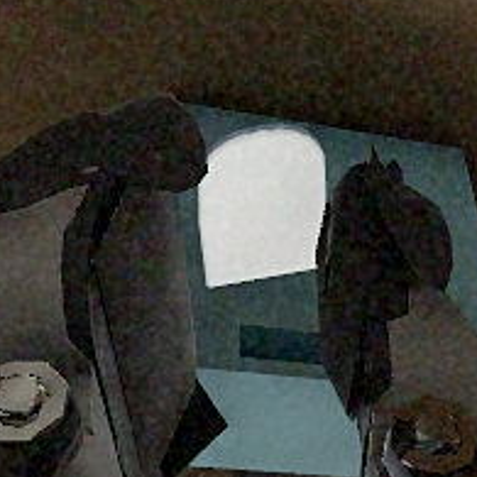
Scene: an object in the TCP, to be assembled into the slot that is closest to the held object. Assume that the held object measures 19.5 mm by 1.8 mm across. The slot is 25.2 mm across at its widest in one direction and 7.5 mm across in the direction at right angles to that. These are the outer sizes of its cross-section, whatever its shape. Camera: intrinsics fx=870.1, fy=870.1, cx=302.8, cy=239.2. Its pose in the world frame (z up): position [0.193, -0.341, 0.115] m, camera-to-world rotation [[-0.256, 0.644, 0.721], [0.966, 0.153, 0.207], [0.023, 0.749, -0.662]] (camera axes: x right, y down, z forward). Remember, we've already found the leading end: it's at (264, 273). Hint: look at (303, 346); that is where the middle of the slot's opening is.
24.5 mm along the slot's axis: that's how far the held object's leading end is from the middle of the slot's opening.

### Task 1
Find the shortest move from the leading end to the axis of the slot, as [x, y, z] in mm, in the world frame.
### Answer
[0.0, 13.2, -3.8]
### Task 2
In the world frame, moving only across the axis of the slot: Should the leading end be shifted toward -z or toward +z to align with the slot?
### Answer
-z
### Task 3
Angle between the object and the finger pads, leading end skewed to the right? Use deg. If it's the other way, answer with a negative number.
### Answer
-1
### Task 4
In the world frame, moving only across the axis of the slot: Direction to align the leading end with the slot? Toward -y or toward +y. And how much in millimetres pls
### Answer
+y, 13.2 mm
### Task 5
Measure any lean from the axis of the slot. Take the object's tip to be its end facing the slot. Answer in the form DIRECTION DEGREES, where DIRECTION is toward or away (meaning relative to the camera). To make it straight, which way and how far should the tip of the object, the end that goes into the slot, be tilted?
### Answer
toward 13
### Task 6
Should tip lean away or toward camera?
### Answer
toward
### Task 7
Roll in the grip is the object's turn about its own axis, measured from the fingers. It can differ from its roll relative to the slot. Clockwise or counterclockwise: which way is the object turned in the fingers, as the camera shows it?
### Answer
counterclockwise
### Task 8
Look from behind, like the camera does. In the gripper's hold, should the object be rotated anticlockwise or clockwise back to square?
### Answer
It should be rotated clockwise by 12 degrees.
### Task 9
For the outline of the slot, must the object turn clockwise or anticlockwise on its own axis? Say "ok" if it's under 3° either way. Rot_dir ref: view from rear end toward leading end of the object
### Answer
clockwise
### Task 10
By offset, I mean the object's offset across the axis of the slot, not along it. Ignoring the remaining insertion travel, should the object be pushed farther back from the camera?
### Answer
Yes.
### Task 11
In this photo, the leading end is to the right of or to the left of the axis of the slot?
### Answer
left
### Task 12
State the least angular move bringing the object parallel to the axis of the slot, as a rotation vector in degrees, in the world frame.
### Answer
[0, -9, -14]
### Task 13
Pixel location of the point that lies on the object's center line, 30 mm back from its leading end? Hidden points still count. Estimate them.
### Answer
(261, 162)
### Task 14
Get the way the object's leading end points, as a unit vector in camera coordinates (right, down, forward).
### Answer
[-0.02, 0.54, 0.84]
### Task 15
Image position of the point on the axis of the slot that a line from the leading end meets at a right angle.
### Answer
(339, 267)
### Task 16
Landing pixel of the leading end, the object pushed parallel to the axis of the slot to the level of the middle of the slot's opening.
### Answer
(235, 354)
